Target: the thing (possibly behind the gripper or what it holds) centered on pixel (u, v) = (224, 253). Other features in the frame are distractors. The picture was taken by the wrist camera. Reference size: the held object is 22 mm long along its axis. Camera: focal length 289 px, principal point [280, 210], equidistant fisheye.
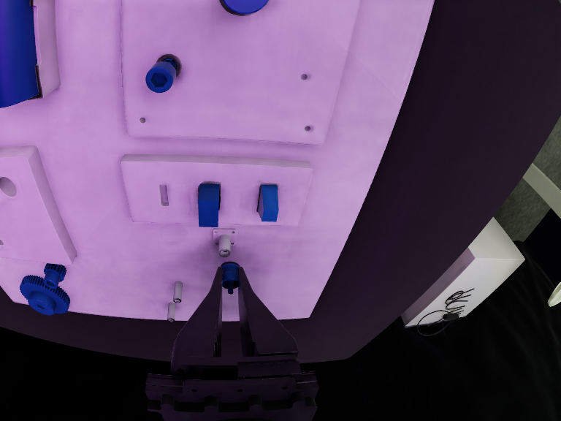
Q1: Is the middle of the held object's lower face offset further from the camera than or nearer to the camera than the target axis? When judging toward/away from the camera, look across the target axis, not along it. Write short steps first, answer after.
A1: Leading end at [230, 267], target at [224, 253]
Gap along the axis ≈ 8.4 mm
Pushed straight on, it lands at [229, 258]
Its miss has a component of 4.5 px further from the camera
Scale that way ≈ 0.88 px/mm
Offset = 4.5 / 0.88 = 5.1 mm
So: further
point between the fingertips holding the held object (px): [231, 273]
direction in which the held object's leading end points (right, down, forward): [-0.13, -0.66, 0.74]
